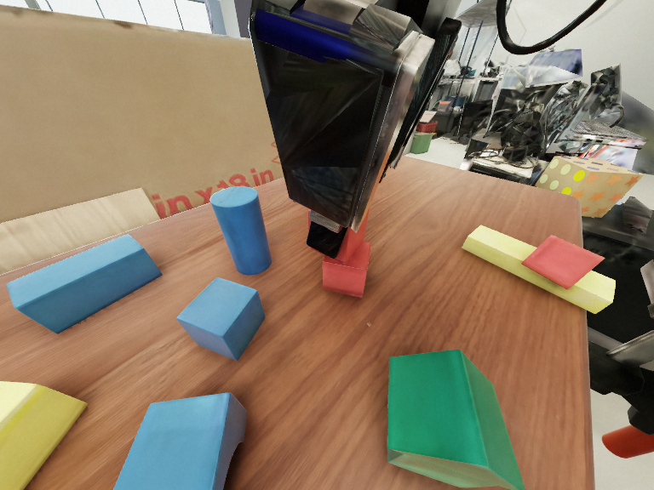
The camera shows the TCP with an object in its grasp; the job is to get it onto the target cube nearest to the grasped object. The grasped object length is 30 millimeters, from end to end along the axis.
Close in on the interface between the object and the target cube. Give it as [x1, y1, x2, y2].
[290, 190, 400, 300]
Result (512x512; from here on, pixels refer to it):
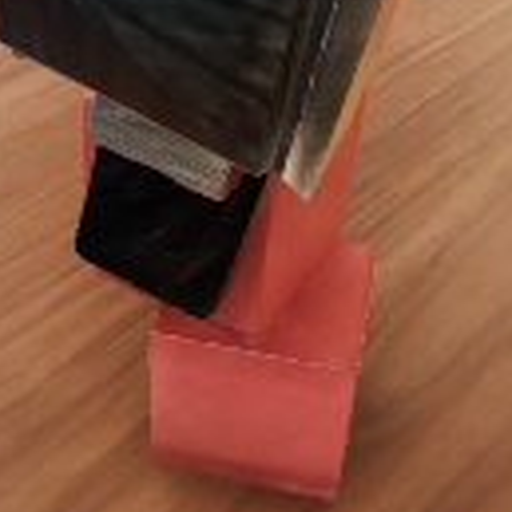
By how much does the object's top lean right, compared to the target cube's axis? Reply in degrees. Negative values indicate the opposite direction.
2
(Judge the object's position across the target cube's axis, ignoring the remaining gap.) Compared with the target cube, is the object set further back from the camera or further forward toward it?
Further back
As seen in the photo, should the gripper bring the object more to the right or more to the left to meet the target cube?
It should bring it more to the right.
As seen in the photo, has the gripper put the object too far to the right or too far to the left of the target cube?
It has put it too far to the left.
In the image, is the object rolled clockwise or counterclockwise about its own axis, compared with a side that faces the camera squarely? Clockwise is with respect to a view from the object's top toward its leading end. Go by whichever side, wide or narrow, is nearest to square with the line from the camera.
clockwise
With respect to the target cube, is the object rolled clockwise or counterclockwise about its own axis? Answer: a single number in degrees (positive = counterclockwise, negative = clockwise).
-18
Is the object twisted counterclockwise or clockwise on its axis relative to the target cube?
clockwise
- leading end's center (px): [217, 254]
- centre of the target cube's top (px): [269, 285]
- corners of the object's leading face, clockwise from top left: [84, 270], [186, 178], [342, 240], [254, 348]
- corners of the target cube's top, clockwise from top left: [195, 212], [379, 243], [360, 372], [147, 331]
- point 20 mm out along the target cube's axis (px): [281, 175]
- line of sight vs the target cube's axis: 49 degrees
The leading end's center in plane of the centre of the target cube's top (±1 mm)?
yes
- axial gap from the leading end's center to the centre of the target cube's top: 0.7 mm
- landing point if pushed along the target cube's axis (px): [216, 258]
